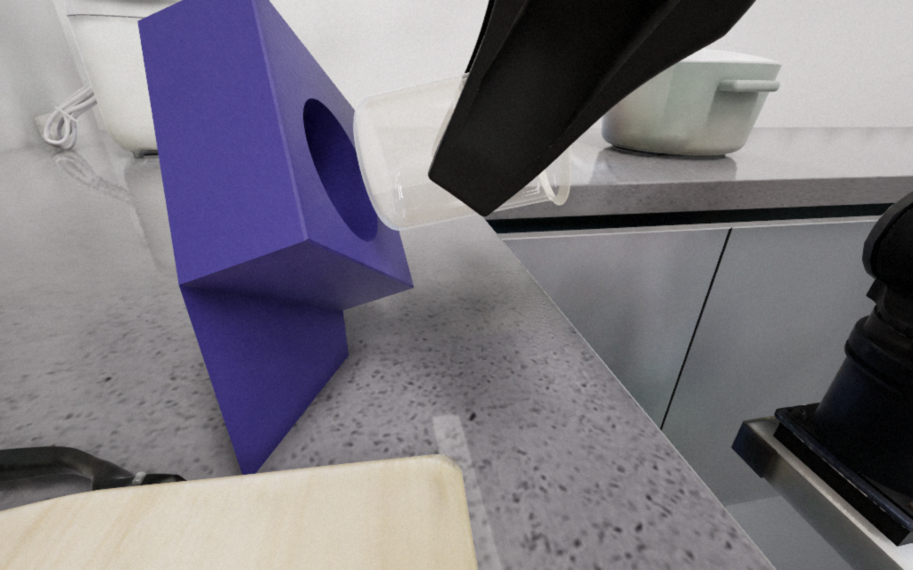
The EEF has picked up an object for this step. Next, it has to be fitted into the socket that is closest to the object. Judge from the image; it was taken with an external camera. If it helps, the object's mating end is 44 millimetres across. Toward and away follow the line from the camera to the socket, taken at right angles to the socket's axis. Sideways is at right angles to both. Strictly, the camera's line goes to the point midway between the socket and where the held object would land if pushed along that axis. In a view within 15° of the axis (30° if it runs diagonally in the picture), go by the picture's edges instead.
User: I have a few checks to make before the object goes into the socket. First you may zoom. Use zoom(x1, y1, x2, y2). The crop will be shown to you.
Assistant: zoom(250, 0, 540, 290)
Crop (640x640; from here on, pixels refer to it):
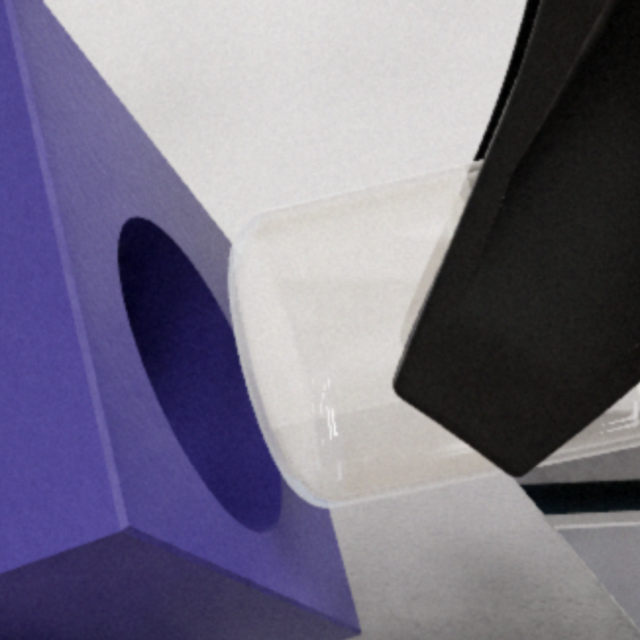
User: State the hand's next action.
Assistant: Swing the object's tail end 7.5° up in the image, pivoting on its leading end. Shift the object 1.8 mm up in the image and 10.4 mm closer to the camera. Then slide it straight in.
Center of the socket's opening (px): [211, 381]
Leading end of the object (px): [270, 373]
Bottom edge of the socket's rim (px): [274, 528]
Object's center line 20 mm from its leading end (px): [397, 346]
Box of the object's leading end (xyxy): [220, 233, 309, 502]
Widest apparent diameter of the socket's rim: 342 px
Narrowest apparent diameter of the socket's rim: 97 px
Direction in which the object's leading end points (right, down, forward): [-0.98, 0.19, 0.07]
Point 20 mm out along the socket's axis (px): [341, 333]
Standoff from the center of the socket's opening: 5.9 mm
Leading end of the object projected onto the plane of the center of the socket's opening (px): [235, 386]
